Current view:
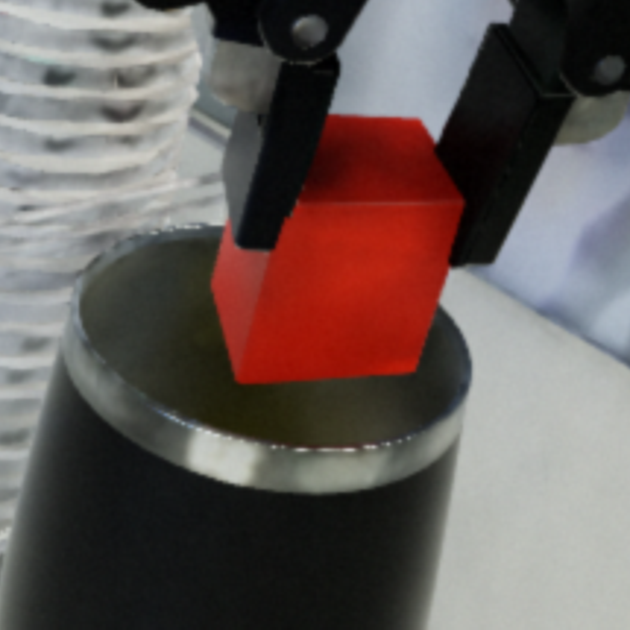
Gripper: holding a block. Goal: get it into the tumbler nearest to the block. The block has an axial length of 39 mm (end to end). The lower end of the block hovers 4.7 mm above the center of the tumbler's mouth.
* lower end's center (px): (309, 329)
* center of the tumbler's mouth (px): (273, 317)
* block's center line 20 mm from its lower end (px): (333, 235)
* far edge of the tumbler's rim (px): (294, 234)
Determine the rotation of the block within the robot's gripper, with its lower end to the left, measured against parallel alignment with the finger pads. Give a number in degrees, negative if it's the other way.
+0.1
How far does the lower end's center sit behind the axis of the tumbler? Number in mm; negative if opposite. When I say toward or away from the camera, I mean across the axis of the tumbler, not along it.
-9
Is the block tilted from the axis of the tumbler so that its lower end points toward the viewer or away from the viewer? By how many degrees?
away, 3.0 degrees
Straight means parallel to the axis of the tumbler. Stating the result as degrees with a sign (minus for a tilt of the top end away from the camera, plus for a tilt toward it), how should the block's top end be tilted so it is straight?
-3.0°
